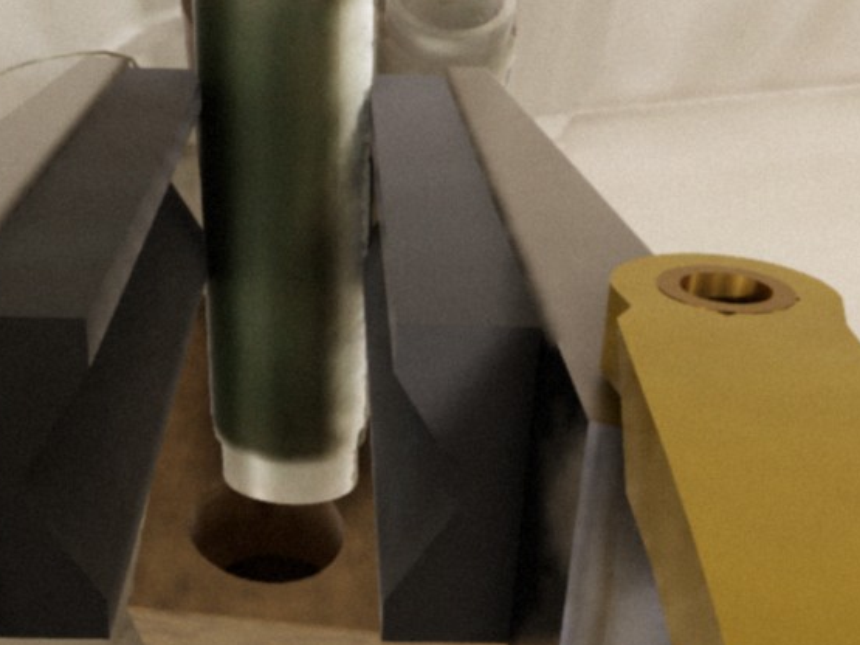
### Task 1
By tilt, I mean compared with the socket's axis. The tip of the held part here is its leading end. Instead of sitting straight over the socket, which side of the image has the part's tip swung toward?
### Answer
Left

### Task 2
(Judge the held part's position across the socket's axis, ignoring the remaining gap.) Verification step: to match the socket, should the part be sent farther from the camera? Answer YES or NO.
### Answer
NO

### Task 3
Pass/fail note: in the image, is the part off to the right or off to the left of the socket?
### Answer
Off to the right

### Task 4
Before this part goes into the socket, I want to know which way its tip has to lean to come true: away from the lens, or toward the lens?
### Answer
Away from the lens

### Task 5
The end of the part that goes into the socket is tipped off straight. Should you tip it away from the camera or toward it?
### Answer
away

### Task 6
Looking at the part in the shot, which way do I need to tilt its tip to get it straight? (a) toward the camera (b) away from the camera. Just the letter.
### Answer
b
